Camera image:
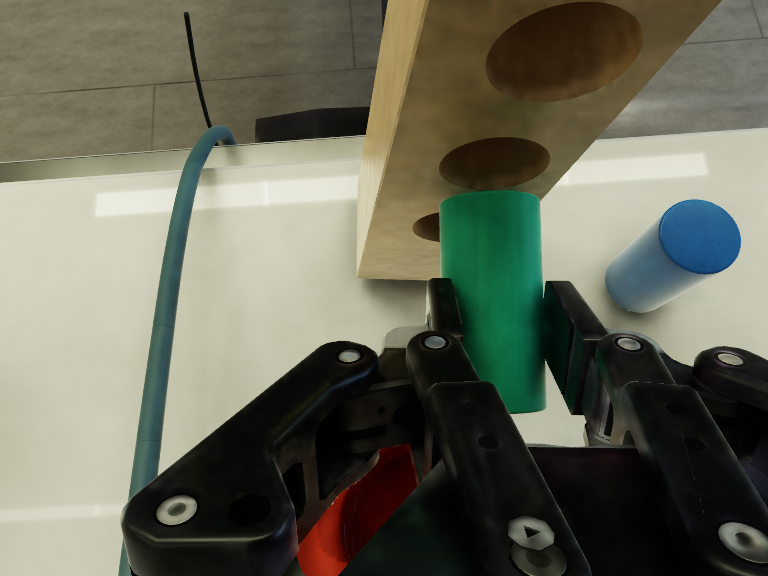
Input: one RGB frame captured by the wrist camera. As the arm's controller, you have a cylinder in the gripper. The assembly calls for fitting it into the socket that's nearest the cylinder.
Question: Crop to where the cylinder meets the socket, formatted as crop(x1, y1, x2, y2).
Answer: crop(240, 60, 650, 470)
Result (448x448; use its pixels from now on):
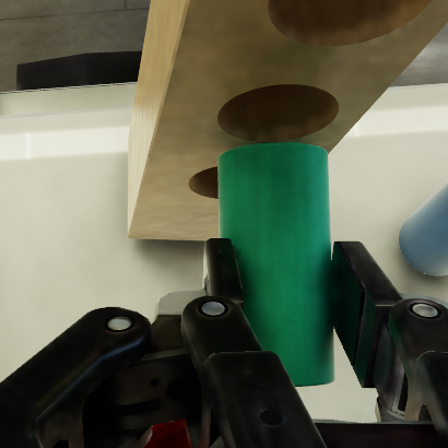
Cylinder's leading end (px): x=272, y=155
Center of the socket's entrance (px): x=277, y=115
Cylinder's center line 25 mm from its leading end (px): x=274, y=246
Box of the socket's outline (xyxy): [217, 84, 338, 141]
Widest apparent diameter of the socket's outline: 122 px
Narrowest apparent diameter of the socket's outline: 56 px
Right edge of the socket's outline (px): x=338, y=109
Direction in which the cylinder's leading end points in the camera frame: [-0.01, -1.00, 0.09]
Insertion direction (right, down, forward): [0.00, -0.96, 0.28]
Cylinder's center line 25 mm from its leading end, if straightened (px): x=277, y=243
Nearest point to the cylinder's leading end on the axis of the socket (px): x=278, y=136
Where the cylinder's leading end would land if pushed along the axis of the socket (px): x=270, y=136

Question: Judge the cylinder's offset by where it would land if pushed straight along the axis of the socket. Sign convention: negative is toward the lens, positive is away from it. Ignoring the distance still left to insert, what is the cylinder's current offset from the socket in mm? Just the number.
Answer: 11.6

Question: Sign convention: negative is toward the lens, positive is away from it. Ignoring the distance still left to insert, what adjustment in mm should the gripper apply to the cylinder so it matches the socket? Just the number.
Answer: -11.6

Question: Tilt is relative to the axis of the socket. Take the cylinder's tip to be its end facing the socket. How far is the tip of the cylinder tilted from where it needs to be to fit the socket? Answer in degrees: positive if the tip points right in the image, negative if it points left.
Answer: +2°

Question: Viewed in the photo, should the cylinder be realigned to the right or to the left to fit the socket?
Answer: Right

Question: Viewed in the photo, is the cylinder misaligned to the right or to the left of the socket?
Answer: Left

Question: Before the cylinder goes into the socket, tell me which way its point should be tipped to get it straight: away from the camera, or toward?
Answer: Away
